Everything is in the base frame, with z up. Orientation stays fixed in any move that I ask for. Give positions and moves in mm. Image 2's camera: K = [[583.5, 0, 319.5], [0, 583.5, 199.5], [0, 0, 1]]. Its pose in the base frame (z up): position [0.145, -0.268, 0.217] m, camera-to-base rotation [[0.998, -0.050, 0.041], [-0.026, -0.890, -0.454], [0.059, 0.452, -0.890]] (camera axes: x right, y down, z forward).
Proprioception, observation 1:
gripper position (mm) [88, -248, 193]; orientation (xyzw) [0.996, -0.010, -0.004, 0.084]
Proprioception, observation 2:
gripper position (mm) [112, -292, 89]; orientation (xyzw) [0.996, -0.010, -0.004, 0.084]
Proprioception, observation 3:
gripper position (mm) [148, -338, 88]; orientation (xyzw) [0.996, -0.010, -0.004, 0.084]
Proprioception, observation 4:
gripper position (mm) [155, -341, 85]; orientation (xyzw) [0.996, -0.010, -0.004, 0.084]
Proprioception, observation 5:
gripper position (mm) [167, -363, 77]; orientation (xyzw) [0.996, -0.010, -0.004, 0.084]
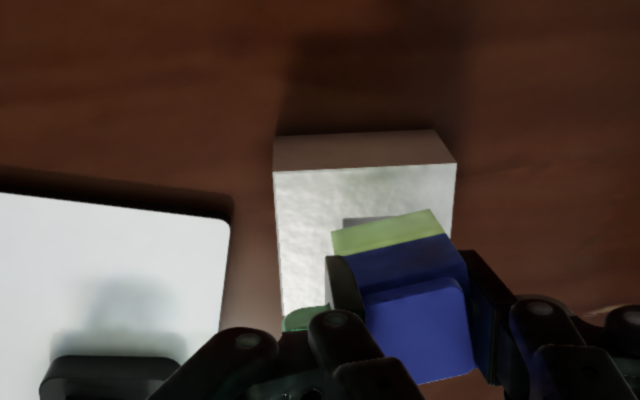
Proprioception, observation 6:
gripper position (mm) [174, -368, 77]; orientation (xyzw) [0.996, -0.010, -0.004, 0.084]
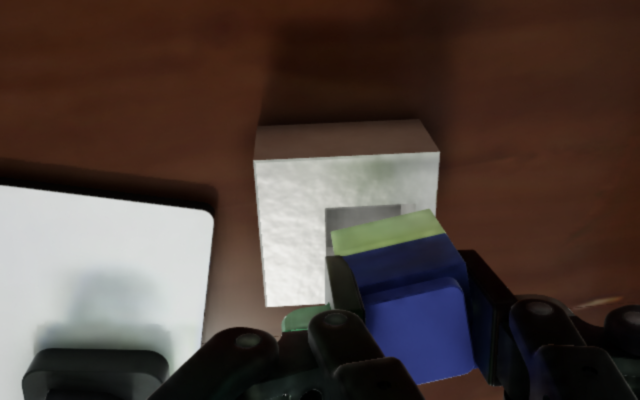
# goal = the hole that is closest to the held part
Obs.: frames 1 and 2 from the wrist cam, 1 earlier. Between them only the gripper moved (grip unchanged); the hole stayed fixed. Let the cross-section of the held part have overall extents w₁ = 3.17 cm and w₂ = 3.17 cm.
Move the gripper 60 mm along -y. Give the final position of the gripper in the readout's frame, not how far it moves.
[174, -428, 77]
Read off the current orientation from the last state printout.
[0.996, -0.010, -0.004, 0.084]
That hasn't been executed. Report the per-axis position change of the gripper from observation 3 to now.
[26, -30, -11]
